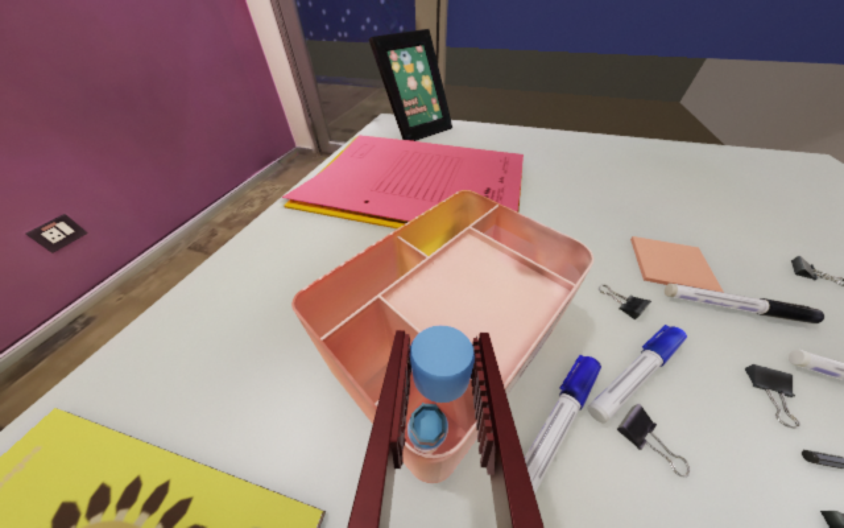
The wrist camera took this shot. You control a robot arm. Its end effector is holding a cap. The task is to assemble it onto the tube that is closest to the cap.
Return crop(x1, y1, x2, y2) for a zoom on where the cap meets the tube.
crop(390, 300, 560, 470)
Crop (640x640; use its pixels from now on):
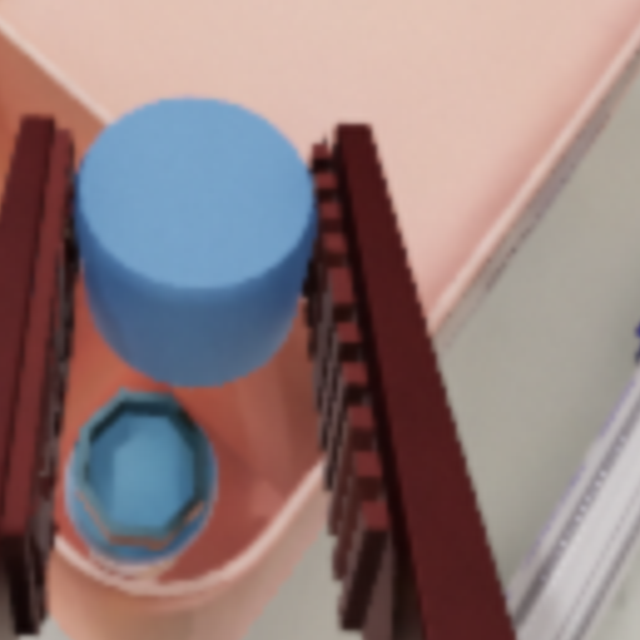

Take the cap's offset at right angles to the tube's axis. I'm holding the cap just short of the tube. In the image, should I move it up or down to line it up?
down

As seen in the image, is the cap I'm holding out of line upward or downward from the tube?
upward

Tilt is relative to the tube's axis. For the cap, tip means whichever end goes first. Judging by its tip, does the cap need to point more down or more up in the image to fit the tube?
up

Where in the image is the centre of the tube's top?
x=142, y=460

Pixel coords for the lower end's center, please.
x=190, y=292

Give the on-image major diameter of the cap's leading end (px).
207

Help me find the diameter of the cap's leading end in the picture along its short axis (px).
186

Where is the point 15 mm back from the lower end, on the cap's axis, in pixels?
x=193, y=216

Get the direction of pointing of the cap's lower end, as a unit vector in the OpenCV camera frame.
[0.02, 0.82, 0.57]

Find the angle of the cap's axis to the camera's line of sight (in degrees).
33

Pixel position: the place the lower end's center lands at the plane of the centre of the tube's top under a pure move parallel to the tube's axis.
x=178, y=401
